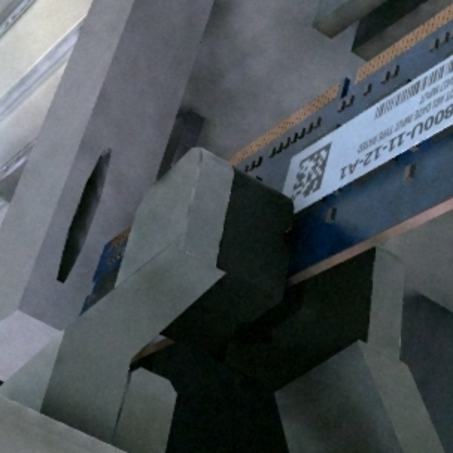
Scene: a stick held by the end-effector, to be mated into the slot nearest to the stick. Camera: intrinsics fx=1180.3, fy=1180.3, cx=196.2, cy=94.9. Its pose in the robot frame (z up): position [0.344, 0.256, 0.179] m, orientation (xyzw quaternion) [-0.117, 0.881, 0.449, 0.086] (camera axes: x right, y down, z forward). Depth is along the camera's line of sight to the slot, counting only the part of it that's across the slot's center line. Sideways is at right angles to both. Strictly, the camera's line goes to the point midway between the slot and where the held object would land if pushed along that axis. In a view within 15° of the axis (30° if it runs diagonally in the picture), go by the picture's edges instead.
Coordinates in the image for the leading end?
(82, 318)
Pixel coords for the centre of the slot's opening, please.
(85, 212)
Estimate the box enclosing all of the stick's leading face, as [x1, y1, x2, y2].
[50, 244, 111, 398]
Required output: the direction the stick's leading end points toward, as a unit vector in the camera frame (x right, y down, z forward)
[-0.47, 0.39, 0.79]
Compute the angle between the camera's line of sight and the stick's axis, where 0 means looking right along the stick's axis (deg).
27
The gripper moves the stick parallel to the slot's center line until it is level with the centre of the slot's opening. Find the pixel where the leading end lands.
(72, 323)
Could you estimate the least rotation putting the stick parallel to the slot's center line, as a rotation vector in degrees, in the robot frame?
[2, -1, -2]
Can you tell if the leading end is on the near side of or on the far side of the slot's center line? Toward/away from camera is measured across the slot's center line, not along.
near side
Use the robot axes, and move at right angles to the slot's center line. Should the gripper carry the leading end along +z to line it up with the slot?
no
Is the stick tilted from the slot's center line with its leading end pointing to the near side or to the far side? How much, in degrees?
3° to the far side
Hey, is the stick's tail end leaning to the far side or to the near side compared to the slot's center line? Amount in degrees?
3° to the near side
